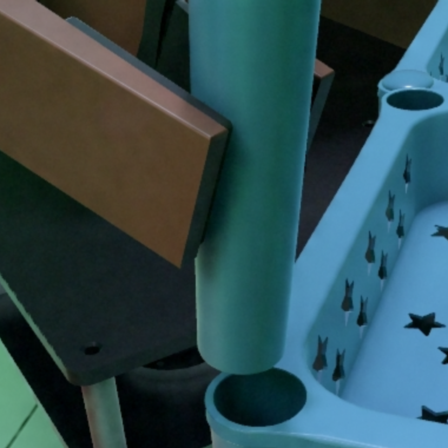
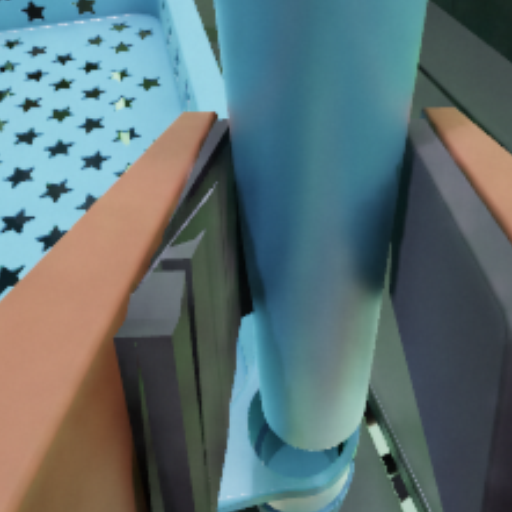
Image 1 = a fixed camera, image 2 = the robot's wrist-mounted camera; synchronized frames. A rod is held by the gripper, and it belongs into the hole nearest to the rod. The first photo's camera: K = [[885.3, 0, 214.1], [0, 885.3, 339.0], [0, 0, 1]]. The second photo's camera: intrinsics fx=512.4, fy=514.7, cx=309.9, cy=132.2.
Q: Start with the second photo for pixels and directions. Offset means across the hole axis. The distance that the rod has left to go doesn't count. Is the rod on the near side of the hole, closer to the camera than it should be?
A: Yes

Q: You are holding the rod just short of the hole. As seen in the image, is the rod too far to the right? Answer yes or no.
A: Yes

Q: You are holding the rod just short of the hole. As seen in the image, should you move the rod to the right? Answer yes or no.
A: No

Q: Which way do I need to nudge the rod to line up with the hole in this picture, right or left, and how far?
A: Left, 2.6 mm

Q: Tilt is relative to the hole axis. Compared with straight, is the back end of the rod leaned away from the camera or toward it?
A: Away from the camera
